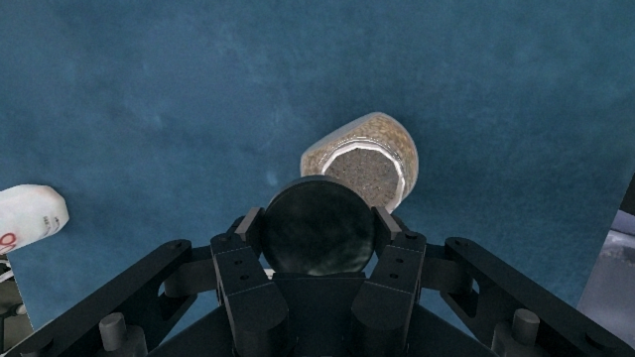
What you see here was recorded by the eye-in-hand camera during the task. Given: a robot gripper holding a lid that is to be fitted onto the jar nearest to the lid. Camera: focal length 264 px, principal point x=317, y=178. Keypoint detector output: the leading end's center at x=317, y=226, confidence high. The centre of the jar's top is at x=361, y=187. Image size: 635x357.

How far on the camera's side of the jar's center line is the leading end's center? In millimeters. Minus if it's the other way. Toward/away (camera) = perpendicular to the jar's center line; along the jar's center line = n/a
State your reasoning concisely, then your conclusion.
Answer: Leading end at x=317, y=226, jar at x=361, y=187
Gap along the axis ≈ 30.0 mm
Pushed straight on, it lands at x=321, y=206
Its miss has a component of 20.1 px farther from the camera
Scale that way ≈ 1.37 px/mm
Offset = 20.1 / 1.37 = 14.7 mm
Final answer: -14.7
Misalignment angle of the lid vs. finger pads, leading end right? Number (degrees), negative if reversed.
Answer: 0
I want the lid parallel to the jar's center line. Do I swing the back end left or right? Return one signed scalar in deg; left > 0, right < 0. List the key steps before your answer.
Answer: Leading end at x=317, y=226
10 mm back along its center line: x=318, y=234
If it were straight, that would be at x=316, y=235
The difference has a component of 1.9 px right
At about 1.82 px/mm, that's 1.9 / 1.82 = 1.0 mm
Its back end leans asin(1.0 / 10) = 6° that way, so its leading end points left
Final answer: +6
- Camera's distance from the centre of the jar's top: 17.9 cm
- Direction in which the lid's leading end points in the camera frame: [-0.01, -0.23, 0.97]
